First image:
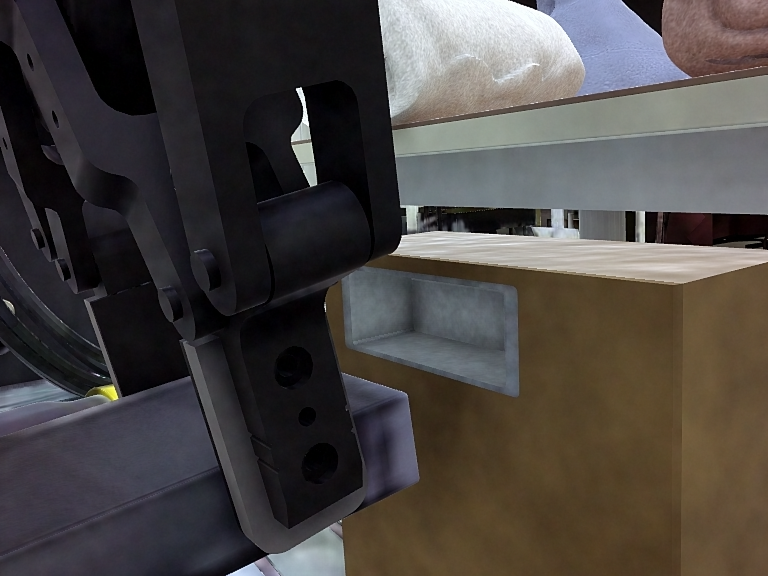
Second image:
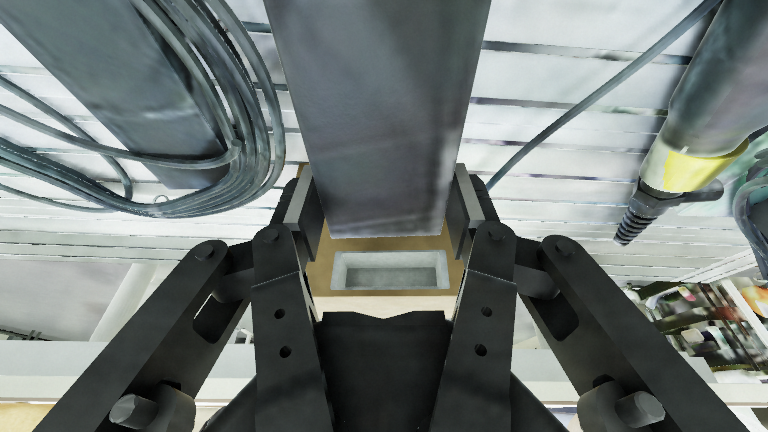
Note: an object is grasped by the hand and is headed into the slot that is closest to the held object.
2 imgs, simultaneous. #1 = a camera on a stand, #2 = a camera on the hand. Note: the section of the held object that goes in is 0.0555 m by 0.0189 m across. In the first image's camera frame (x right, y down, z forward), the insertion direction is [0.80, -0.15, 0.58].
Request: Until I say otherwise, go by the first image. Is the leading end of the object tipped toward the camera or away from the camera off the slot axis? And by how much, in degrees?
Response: Toward, 2°
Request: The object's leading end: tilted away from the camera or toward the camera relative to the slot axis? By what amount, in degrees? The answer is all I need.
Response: Toward, 2°
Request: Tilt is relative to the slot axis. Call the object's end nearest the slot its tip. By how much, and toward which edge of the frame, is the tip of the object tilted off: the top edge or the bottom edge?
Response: 6° toward the top edge
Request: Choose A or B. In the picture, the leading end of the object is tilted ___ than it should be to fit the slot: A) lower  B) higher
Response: B
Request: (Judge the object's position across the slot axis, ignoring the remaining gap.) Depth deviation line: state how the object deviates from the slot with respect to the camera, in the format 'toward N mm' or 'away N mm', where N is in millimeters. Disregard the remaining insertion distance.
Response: away 4 mm
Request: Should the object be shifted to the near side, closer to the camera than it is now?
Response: Yes
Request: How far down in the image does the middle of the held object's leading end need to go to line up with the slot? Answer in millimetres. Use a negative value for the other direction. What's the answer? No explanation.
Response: -14
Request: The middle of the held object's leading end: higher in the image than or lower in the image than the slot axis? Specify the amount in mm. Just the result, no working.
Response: Lower, 14 mm
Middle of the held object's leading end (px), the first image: (337, 407)
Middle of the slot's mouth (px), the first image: (417, 321)
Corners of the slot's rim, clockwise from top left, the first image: (347, 269), (503, 291), (507, 388), (352, 344)
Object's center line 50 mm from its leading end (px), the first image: (111, 500)
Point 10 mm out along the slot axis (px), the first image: (384, 329)
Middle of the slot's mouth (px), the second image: (389, 269)
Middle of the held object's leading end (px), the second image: (385, 222)
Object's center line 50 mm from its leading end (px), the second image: (378, 139)
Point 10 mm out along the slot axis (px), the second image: (388, 261)
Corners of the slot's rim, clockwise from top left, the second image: (340, 253), (439, 251), (443, 286), (337, 287)
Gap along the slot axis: 25 mm
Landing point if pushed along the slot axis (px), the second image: (387, 246)
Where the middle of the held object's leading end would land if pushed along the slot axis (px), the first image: (424, 382)
